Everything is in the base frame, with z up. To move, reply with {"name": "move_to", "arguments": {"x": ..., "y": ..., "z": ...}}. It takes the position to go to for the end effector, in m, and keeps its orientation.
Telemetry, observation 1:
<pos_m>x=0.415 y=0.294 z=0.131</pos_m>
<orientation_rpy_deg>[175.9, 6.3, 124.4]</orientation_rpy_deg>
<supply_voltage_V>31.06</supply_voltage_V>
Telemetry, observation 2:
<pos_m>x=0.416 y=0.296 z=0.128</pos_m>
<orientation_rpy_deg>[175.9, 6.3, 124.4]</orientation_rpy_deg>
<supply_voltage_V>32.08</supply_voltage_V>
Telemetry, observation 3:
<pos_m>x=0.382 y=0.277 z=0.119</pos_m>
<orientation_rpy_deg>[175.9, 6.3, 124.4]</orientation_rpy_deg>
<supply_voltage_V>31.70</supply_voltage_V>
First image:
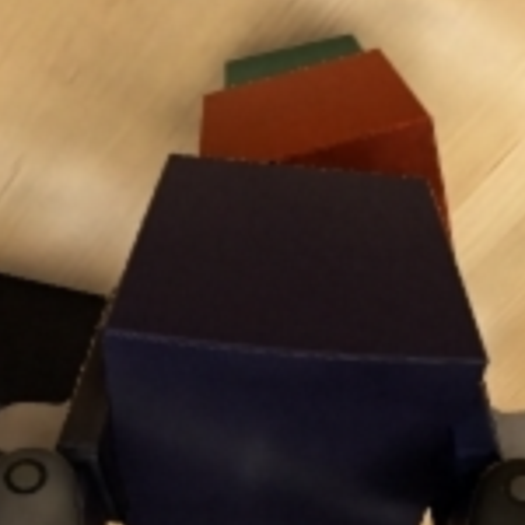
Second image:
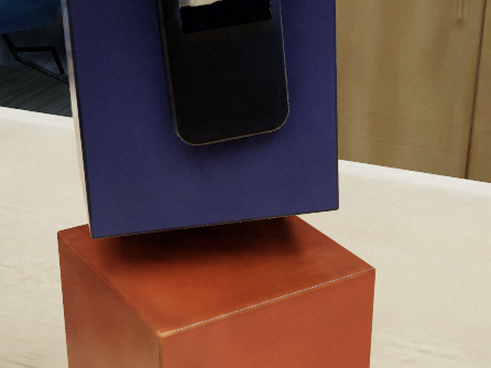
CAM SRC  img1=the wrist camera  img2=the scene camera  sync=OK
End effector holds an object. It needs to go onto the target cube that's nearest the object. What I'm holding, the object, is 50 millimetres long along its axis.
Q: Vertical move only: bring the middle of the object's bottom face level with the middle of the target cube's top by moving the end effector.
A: {"name": "move_to", "arguments": {"x": 0.382, "y": 0.277, "z": 0.110}}
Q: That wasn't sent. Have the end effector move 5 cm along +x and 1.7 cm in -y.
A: {"name": "move_to", "arguments": {"x": 0.432, "y": 0.260, "z": 0.119}}
